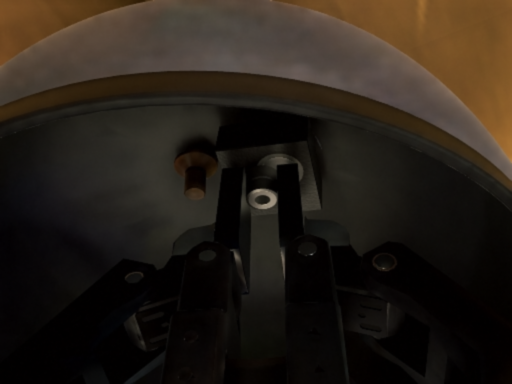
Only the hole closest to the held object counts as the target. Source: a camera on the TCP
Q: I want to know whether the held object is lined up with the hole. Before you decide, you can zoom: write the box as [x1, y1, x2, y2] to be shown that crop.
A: [210, 100, 350, 240]
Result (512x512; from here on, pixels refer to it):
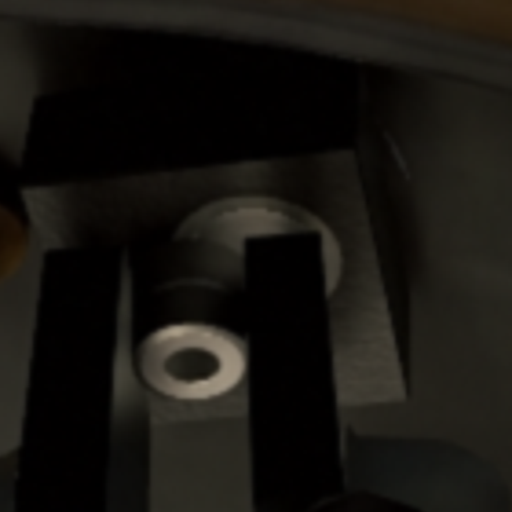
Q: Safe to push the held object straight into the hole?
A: Not yet. Swing the held object's rear end 5° left and 4° to the near side, pivoting on its leading end. Move the held object 5.5 mm right and 0.6 mm to the near side. Then guide it straight in.
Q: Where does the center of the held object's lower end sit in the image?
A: [191, 278]
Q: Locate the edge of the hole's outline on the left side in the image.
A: [185, 255]
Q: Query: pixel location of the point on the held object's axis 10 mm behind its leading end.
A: [192, 364]
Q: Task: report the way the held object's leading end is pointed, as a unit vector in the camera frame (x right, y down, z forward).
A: [0.00, -0.76, 0.65]
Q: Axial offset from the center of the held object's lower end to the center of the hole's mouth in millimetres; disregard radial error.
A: 2.4 mm
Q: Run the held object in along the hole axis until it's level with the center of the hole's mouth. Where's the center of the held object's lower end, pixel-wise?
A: [193, 260]
